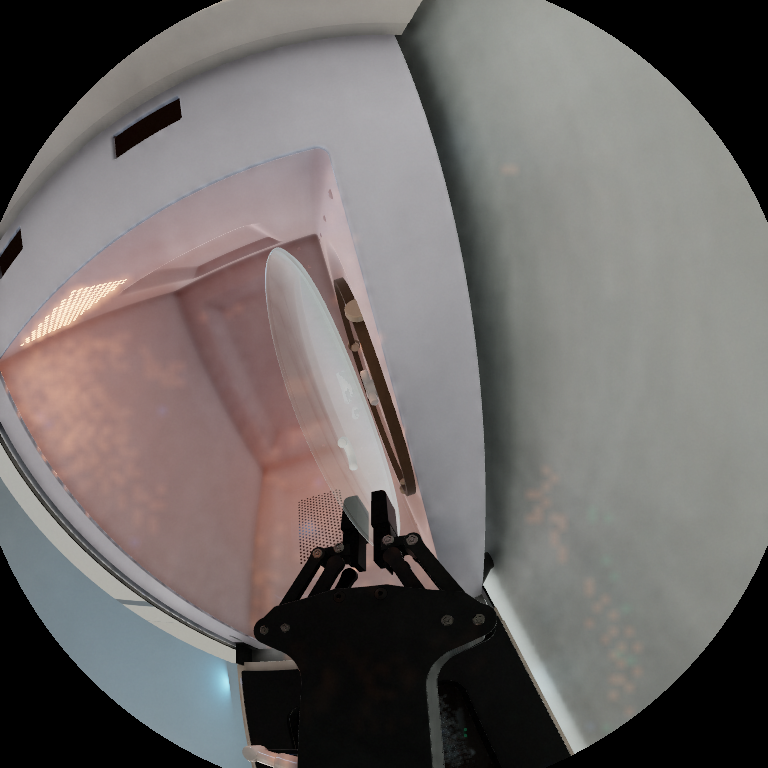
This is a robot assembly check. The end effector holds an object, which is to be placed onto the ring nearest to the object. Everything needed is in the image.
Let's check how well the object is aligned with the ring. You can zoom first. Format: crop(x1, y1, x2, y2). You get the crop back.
crop(190, 190, 610, 610)
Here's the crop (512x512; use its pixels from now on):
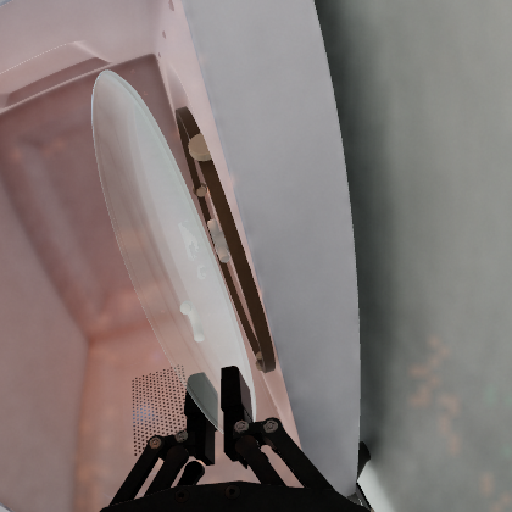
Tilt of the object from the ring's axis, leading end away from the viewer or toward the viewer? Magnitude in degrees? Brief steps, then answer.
If it were straight, the object would be seen about 90° from end-on
It's seen about 96° from end-on
Its back end leans 96 - 90 = 6° away from the viewer, so its leading end points toward the viewer
Final answer: Toward, 6°
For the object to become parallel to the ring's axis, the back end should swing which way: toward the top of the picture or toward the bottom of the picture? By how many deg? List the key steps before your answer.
Leading end at (199, 247)
10 mm back along its center line: (184, 252)
If it were straight, that would be at (184, 252)
The difference has a component of 0.6 px toward the bottom of the picture
At about 1.55 px/mm, that's 0.6 / 1.55 = 0.4 mm
Its back end leans asin(0.4 / 10) = 2° that way, so its leading end points toward the top of the picture
Final answer: Up, 2°
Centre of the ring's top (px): (216, 242)
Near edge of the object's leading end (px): (168, 258)
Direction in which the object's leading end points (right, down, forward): [0.93, -0.36, 0.01]
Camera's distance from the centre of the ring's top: 23.3 cm
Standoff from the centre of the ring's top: 12.0 mm
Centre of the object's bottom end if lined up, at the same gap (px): (199, 248)
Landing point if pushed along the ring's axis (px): (216, 241)
